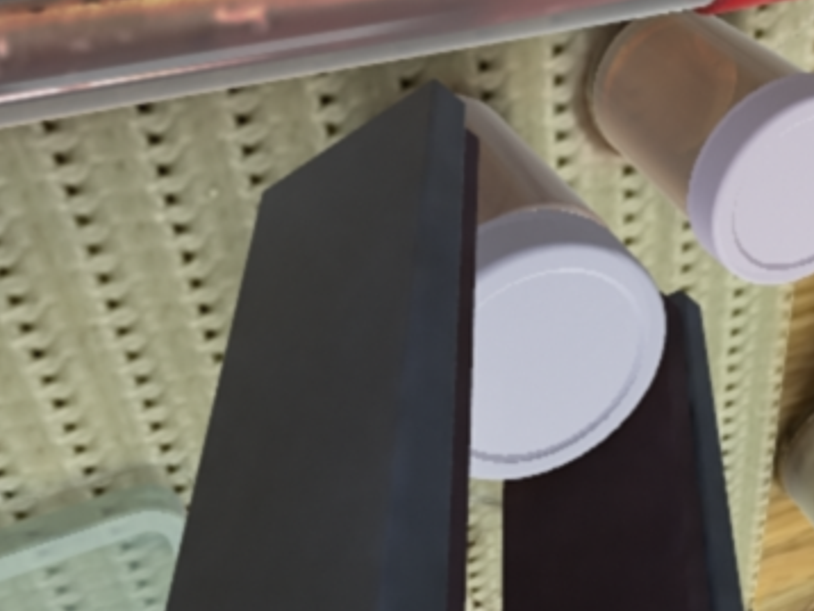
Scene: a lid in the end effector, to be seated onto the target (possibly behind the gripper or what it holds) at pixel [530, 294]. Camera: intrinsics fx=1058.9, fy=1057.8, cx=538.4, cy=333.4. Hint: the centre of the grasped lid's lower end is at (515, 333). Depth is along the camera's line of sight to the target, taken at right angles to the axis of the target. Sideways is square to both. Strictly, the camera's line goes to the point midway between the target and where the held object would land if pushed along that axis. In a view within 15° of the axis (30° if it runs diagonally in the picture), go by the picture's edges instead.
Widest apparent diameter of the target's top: 205 px
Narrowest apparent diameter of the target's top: 156 px
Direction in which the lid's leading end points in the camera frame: [-0.41, -0.54, 0.74]
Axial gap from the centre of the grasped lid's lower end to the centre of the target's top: 17 mm
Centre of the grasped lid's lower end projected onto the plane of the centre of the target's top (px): (448, 238)
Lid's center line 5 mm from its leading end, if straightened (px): (538, 366)
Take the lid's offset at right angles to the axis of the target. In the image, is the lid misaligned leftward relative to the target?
Yes
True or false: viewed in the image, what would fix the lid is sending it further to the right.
True
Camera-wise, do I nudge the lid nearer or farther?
farther
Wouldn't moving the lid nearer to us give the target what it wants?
No
